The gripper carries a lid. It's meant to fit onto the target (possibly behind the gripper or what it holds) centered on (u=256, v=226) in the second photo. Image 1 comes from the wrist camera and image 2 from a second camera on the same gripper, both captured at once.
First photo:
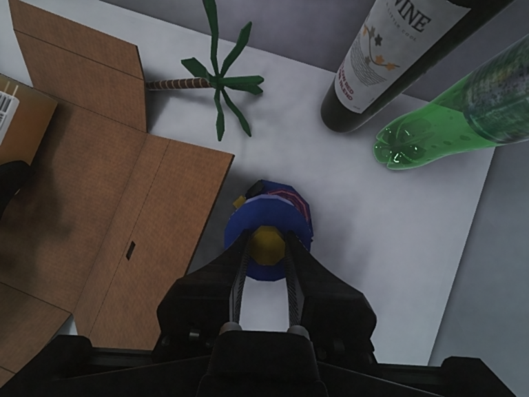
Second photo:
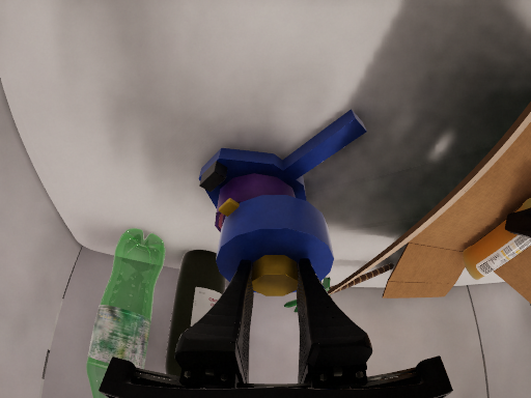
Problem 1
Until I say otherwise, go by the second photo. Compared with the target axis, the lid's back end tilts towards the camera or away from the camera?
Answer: Towards
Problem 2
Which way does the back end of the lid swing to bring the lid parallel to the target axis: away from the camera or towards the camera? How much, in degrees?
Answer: 9 deg away
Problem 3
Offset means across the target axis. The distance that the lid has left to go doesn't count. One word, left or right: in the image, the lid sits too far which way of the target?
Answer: right
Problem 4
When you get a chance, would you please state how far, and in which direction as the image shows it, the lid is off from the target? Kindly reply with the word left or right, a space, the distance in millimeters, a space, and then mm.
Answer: right 13 mm
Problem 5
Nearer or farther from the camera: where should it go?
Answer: farther
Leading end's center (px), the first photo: [267, 230]
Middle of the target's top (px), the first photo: [281, 217]
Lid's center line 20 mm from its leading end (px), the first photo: [267, 238]
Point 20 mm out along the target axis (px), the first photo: [282, 219]
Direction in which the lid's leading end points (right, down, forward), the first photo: [0.03, -0.14, 0.99]
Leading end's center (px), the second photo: [274, 234]
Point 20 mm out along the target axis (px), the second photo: [254, 249]
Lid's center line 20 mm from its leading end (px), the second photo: [274, 259]
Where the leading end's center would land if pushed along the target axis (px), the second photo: [274, 216]
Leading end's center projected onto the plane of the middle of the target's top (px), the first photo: [267, 227]
